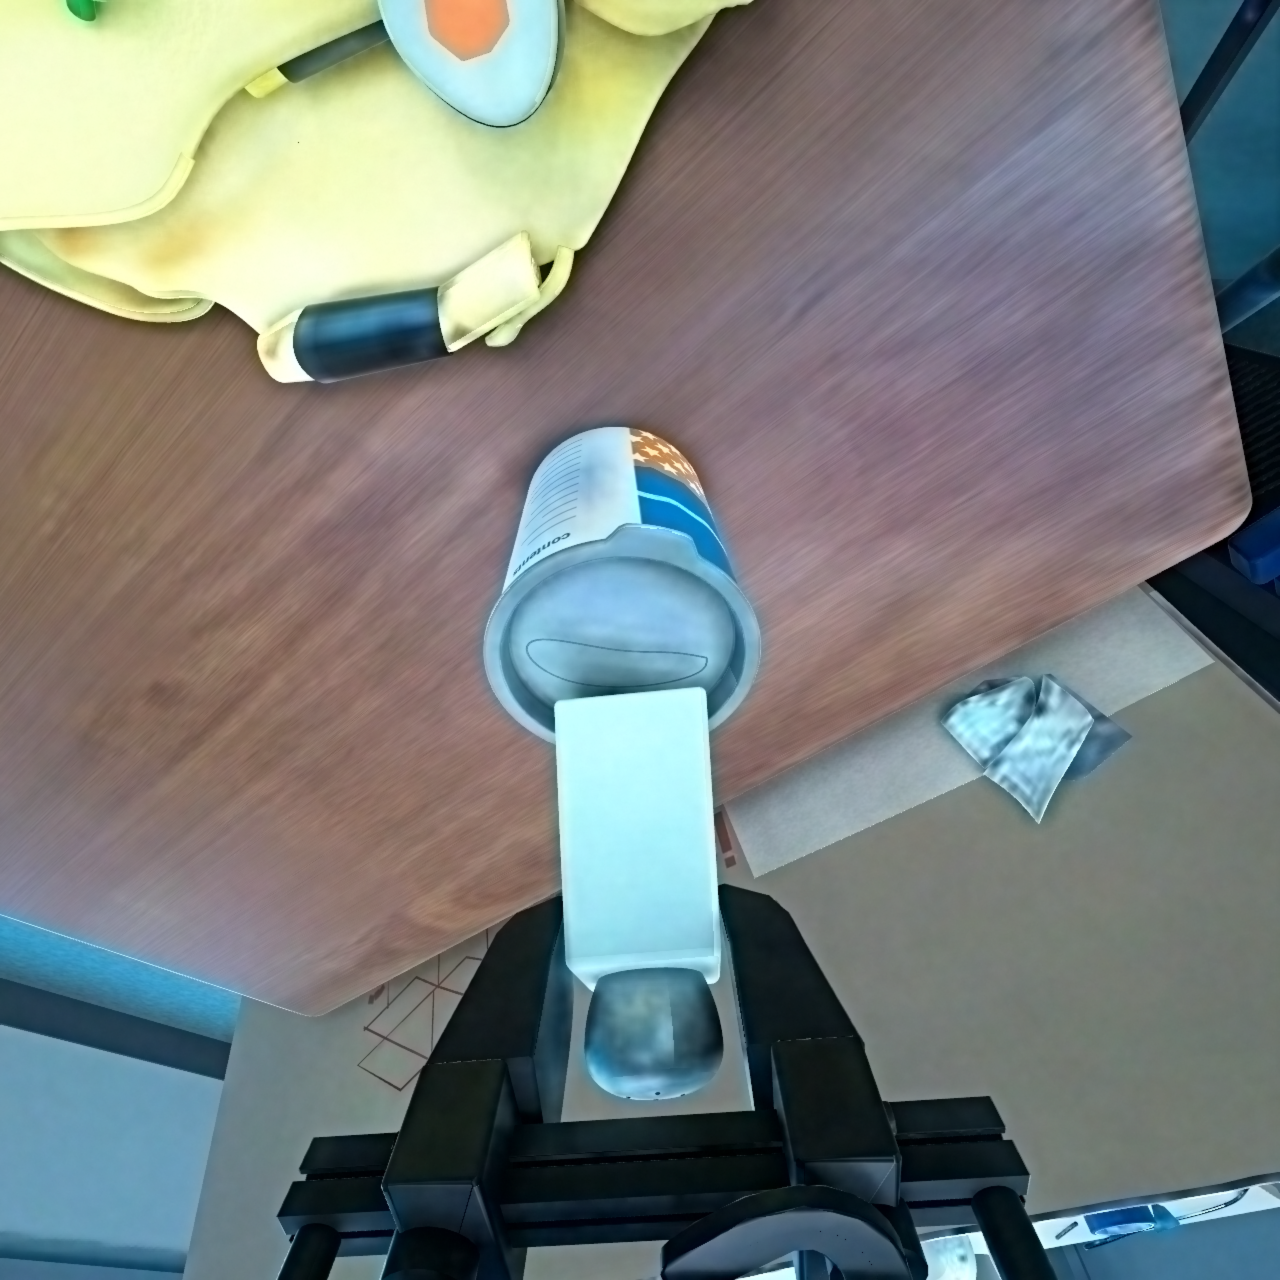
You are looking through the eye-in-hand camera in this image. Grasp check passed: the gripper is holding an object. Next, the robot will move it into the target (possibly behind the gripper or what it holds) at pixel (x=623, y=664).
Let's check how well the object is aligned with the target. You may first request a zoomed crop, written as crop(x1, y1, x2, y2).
crop(390, 470, 1140, 1220)
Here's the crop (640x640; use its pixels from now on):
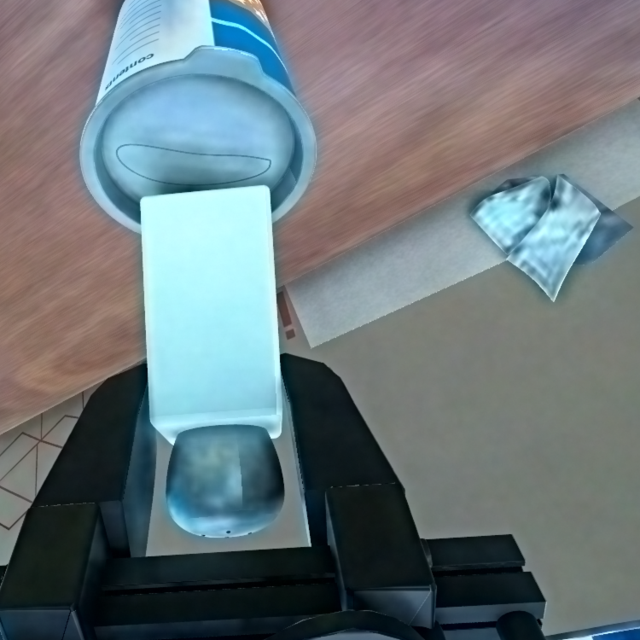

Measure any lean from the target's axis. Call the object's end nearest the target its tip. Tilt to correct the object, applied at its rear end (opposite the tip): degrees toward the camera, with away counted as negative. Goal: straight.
14°

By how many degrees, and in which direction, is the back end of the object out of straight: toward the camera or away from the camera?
14°, away from the camera

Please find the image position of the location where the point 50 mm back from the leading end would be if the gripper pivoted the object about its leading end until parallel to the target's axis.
[219, 388]

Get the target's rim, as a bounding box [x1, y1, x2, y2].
[94, 75, 302, 237]

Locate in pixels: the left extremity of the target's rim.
[95, 170]

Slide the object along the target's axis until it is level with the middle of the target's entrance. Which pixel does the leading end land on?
[209, 209]

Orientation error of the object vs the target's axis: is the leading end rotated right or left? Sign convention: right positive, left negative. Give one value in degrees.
0

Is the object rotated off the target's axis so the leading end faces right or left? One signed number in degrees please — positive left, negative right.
0

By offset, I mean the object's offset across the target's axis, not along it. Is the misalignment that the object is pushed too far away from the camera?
Yes

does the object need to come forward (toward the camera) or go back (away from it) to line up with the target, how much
forward, 17.4 mm

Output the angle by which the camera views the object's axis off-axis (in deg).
60°

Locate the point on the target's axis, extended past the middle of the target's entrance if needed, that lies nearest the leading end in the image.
[199, 178]

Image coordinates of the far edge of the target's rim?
[203, 237]

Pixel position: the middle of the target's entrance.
[199, 166]

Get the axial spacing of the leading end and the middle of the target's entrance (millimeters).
5.2 mm
